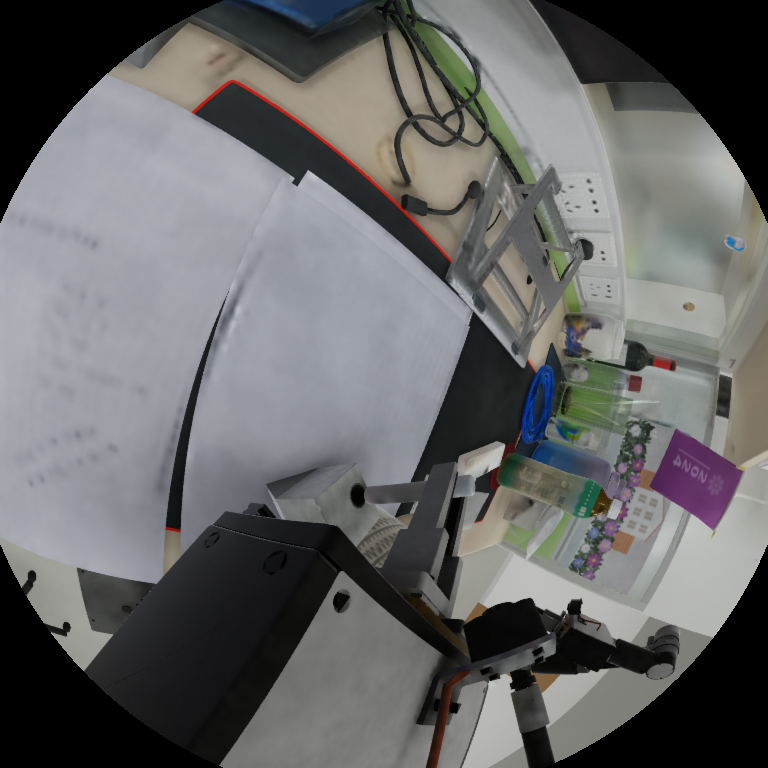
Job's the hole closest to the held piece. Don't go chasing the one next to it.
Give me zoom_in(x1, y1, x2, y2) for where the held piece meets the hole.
zoom_in(320, 440, 440, 560)
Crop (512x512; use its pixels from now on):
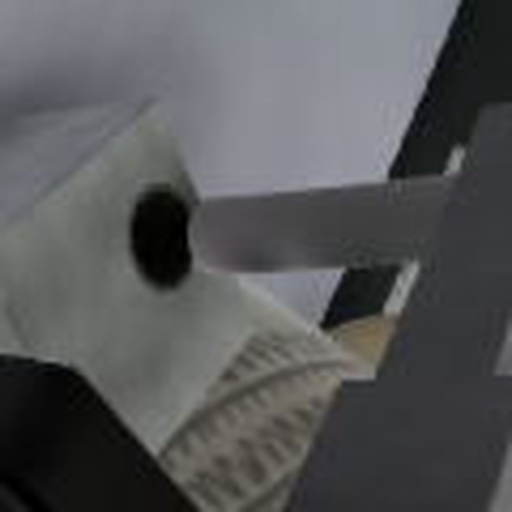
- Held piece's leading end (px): (207, 237)
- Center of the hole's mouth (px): (163, 238)
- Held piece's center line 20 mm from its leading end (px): (323, 228)
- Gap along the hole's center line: 5.3 mm
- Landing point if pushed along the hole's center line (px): (179, 238)
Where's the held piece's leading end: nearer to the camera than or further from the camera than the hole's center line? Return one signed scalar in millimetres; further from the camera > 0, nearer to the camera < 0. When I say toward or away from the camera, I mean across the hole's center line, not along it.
3.8
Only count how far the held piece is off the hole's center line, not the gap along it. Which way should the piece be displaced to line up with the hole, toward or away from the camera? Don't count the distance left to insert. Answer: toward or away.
toward
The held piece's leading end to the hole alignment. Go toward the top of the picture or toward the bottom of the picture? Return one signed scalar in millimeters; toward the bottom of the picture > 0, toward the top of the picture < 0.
-0.3
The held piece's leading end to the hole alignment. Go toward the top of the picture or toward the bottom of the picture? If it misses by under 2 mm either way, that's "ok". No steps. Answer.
ok
